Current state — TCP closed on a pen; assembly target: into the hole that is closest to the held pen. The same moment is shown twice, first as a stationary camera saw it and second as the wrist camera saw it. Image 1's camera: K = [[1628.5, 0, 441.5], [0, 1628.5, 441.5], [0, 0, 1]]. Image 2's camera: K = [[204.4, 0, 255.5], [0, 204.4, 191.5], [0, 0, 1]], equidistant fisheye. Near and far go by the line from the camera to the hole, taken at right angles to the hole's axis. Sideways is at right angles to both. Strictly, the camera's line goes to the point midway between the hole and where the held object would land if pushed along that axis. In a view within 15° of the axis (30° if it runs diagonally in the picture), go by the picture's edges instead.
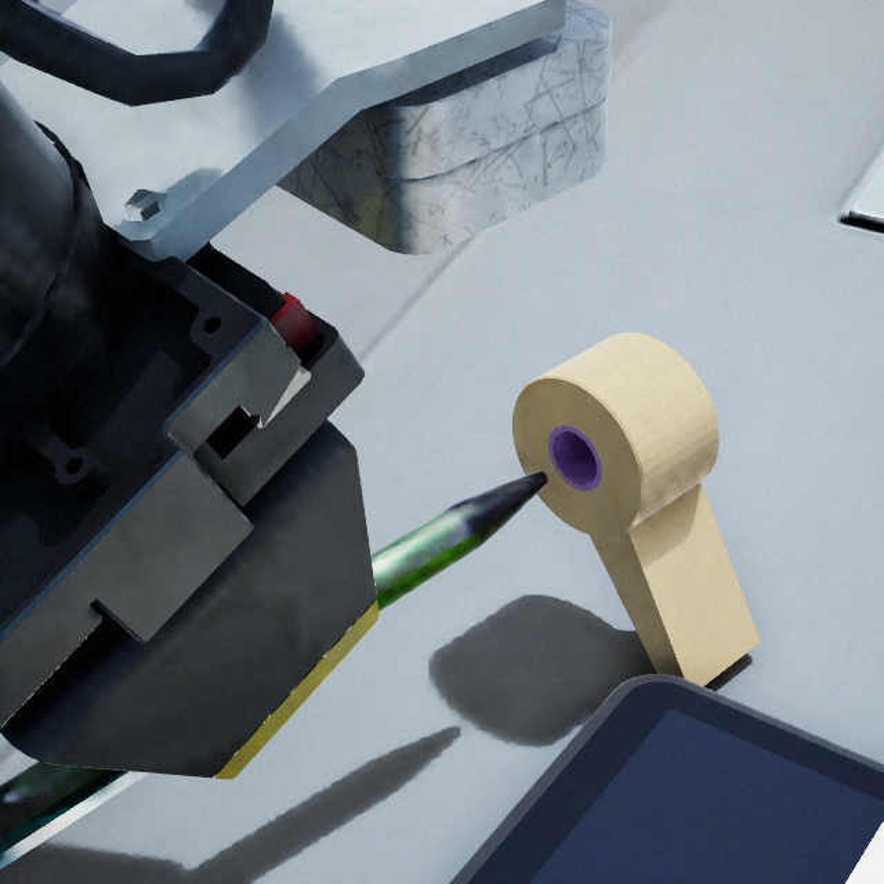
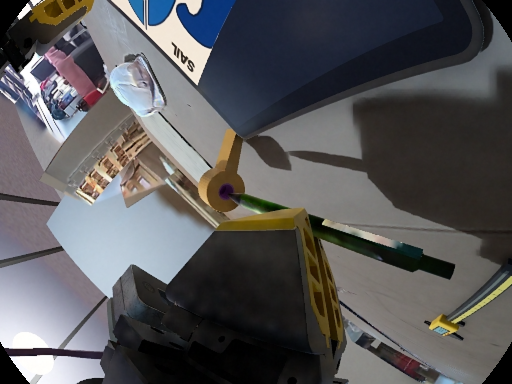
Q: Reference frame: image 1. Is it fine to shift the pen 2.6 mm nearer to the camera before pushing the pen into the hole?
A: No. That move goes the wrong way. Tilt the pen's rear end 6 degrees nearer to the camera, pivoting on its leading end. Move the pen 2.6 mm further from the camera. Then guide it straight in.
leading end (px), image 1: (546, 474)
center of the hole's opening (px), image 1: (574, 458)
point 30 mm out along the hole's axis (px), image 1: (466, 524)
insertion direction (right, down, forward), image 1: [0.72, -0.41, 0.56]
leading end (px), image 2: (228, 194)
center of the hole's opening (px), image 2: (226, 191)
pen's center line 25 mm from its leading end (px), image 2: (247, 201)
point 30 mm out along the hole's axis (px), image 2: (244, 200)
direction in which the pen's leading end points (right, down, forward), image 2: [-0.61, -0.17, 0.77]
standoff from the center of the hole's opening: 9.9 mm
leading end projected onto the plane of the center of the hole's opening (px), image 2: (223, 192)
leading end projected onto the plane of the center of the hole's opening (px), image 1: (581, 453)

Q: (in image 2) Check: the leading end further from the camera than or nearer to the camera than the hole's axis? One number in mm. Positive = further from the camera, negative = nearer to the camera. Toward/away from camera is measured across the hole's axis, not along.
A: -2.2

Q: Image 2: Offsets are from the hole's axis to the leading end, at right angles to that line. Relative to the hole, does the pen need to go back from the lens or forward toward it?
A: Back from the lens, 2.2 mm.
